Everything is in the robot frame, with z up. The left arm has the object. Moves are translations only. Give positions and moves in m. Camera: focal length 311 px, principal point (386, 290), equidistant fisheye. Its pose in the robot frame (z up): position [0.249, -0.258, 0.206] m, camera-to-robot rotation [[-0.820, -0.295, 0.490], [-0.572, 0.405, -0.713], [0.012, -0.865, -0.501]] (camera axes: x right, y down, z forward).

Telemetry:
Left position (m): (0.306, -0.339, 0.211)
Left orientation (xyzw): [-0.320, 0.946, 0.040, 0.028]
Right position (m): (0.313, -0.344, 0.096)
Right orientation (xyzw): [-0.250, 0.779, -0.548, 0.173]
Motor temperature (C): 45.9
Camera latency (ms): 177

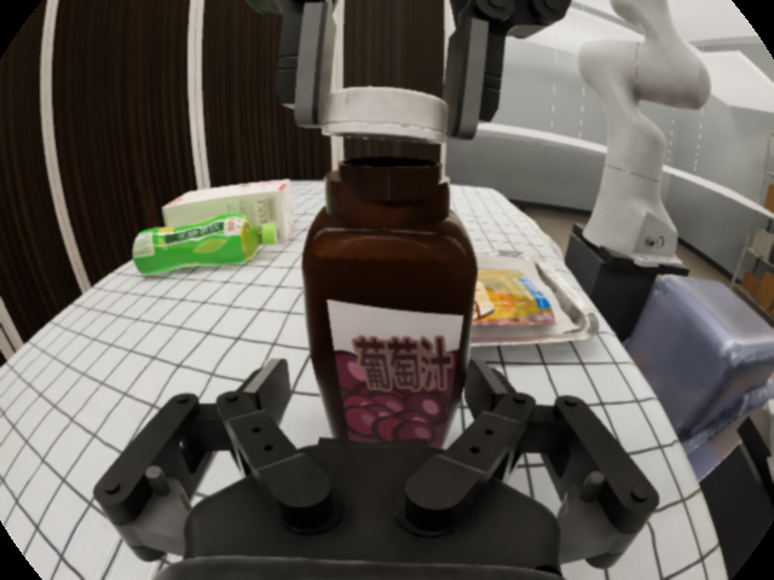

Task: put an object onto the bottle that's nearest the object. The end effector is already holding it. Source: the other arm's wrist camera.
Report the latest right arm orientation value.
[-0.250, 0.779, -0.548, 0.173]
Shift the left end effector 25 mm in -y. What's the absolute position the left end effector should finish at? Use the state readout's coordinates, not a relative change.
(0.306, -0.364, 0.211)
